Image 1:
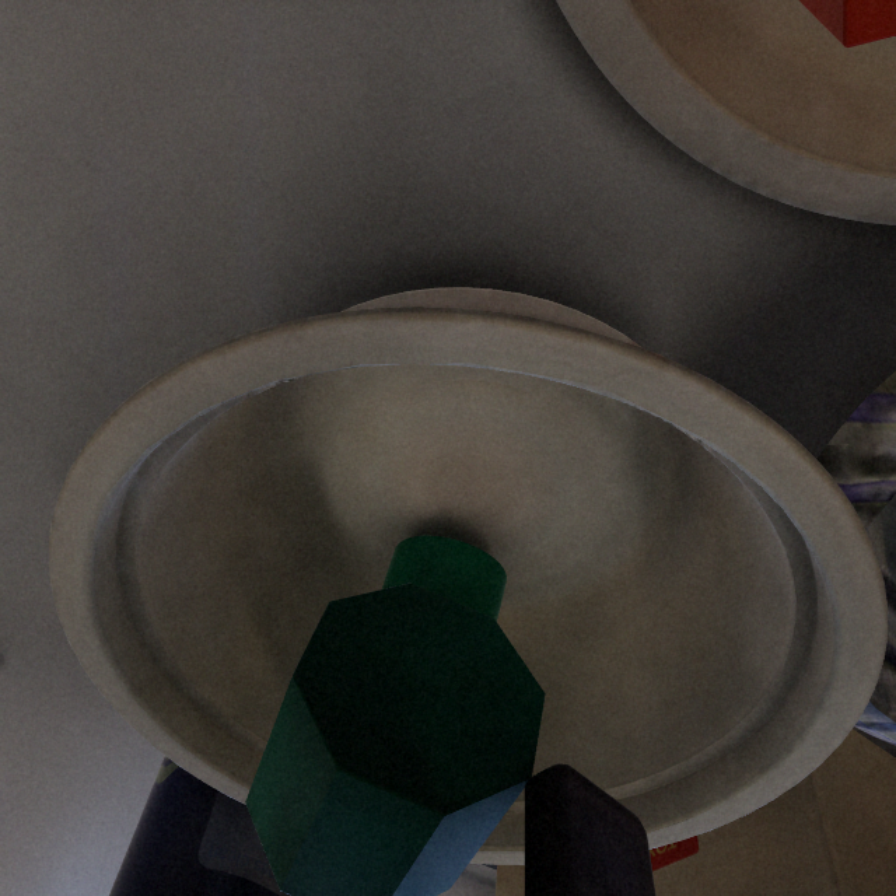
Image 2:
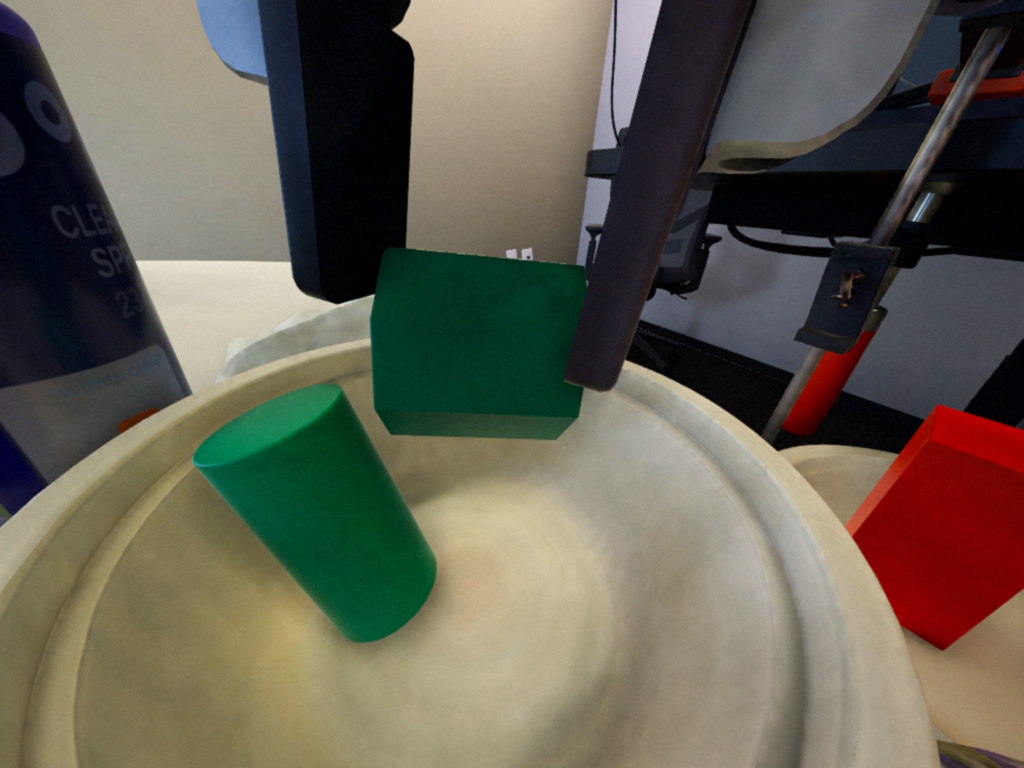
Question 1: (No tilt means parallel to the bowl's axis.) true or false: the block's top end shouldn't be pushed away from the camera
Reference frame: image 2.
true
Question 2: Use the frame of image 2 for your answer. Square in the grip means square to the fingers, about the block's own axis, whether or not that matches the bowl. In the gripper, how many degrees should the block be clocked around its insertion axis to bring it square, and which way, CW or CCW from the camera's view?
24.3° CW
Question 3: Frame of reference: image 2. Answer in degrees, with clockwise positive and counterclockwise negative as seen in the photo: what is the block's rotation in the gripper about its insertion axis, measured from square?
-24.3°
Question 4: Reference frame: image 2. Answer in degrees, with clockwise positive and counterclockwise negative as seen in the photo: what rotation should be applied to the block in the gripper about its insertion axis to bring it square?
+24.3°
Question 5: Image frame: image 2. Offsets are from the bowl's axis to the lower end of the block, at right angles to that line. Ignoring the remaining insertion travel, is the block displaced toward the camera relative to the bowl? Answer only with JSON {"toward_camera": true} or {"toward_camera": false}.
{"toward_camera": false}
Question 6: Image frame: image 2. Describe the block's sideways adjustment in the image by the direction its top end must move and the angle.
Left, 2.9°
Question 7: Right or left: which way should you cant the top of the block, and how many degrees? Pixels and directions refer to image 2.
Left, 2.9 degrees
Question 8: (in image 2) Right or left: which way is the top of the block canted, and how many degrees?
Right, 2.9 degrees
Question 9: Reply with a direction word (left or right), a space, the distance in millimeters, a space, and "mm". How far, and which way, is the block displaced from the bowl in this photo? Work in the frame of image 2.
right 2 mm
